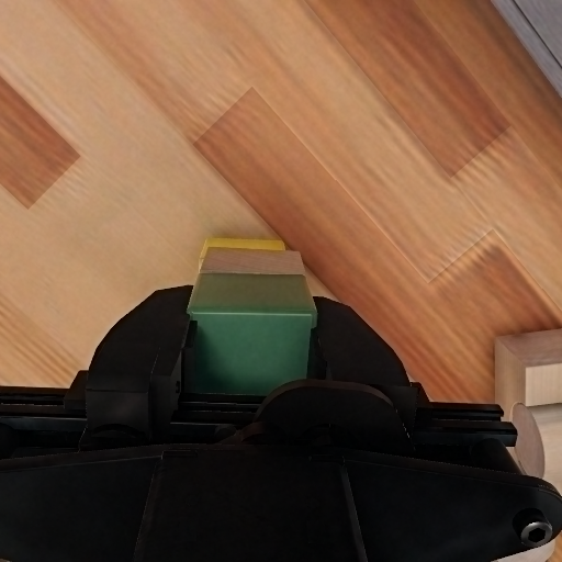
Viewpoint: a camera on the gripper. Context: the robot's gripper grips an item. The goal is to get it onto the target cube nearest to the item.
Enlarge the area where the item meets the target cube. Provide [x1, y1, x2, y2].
[160, 210, 350, 400]
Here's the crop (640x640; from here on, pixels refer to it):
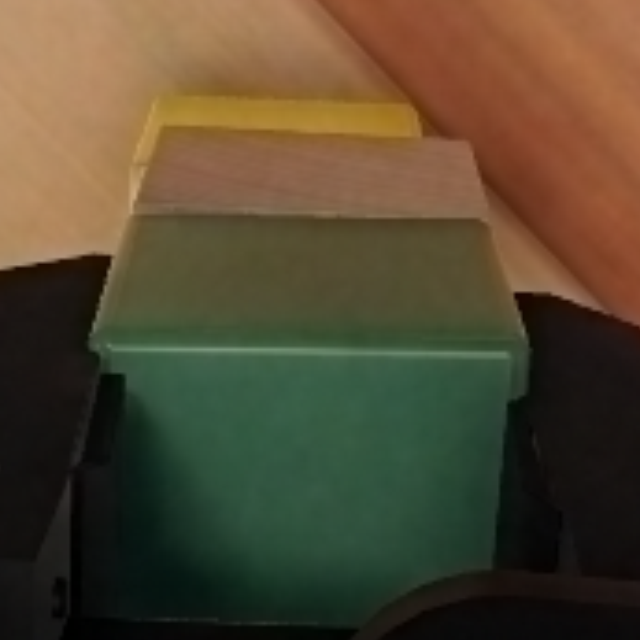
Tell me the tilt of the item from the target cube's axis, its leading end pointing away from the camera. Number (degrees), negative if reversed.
-1
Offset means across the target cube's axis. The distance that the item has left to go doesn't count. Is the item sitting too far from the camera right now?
No
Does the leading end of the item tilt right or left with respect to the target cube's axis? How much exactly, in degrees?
1° left
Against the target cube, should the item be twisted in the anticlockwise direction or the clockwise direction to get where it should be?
clockwise
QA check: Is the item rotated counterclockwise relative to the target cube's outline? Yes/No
Yes
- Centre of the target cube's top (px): (305, 379)
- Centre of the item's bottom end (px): (306, 386)
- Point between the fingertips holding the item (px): (307, 412)
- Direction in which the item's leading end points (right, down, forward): [-0.05, -0.30, 0.95]
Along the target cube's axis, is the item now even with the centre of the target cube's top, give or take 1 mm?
No
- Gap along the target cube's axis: 8.2 mm
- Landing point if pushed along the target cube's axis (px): (307, 351)
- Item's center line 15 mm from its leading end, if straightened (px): (304, 460)
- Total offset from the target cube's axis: 2.5 mm
